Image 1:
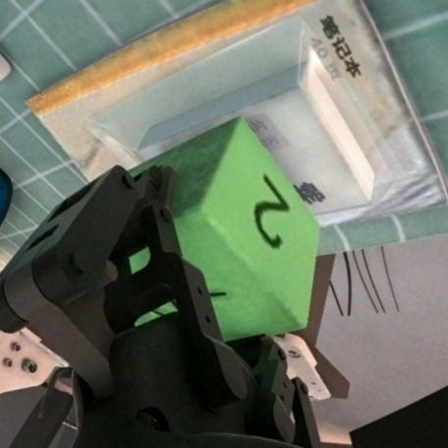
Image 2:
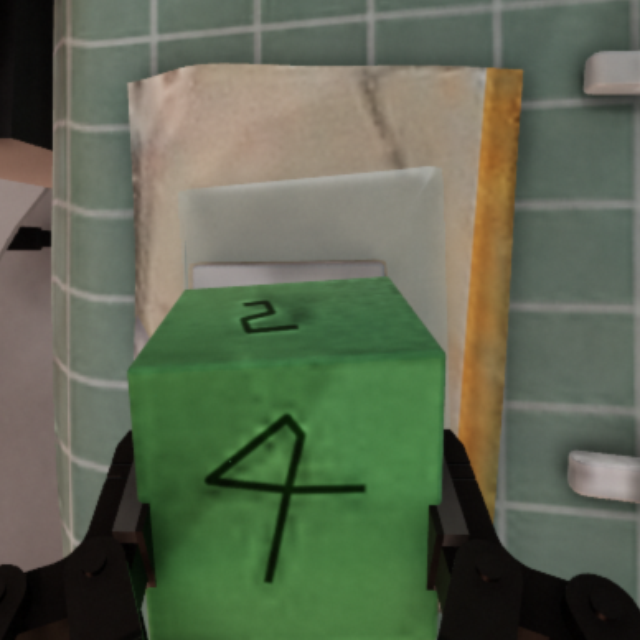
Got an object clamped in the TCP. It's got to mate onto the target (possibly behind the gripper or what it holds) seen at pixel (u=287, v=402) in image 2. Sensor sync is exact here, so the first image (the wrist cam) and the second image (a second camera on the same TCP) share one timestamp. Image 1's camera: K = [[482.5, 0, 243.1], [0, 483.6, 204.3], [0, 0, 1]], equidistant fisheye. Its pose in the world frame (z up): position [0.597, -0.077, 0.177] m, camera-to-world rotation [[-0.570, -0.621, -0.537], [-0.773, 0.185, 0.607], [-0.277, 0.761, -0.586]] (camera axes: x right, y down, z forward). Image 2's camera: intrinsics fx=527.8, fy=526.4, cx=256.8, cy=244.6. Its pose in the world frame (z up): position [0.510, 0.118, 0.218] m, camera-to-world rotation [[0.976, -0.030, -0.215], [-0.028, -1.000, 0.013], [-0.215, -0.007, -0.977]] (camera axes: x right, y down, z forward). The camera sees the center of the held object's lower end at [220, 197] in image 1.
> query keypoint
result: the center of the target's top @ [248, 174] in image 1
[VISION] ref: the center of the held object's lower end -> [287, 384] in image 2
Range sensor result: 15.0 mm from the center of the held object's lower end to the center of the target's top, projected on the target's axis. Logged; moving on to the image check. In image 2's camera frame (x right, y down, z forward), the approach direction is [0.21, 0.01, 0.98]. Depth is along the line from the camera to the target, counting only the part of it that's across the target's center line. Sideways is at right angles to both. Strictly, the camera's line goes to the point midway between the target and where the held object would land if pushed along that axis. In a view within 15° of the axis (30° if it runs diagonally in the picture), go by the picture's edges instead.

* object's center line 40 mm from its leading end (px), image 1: [197, 254]
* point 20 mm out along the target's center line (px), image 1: [236, 205]
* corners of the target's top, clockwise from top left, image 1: [123, 149], [301, 75], [385, 203], [214, 238]
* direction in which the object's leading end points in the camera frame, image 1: [0.20, -0.61, 0.77]
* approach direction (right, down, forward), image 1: [0.28, -0.76, 0.59]
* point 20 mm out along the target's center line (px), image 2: [277, 419]
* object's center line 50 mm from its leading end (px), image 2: [286, 475]
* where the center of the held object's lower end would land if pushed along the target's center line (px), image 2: [294, 374]
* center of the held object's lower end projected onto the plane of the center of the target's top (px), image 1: [229, 175]
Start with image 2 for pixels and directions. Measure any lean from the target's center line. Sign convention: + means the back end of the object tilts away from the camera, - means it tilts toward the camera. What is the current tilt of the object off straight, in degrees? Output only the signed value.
+5.5
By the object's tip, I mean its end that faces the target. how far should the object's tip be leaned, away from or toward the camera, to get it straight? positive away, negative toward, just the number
+5.5°
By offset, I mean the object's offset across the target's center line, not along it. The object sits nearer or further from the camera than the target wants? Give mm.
Nearer, 10.2 mm.
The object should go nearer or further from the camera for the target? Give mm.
Further, 10.2 mm.
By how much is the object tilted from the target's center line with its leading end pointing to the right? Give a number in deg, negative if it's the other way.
-13.3
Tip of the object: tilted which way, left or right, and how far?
13.3° to the left
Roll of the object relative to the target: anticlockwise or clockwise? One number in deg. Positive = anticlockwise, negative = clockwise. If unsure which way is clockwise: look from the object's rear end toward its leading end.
-1.0
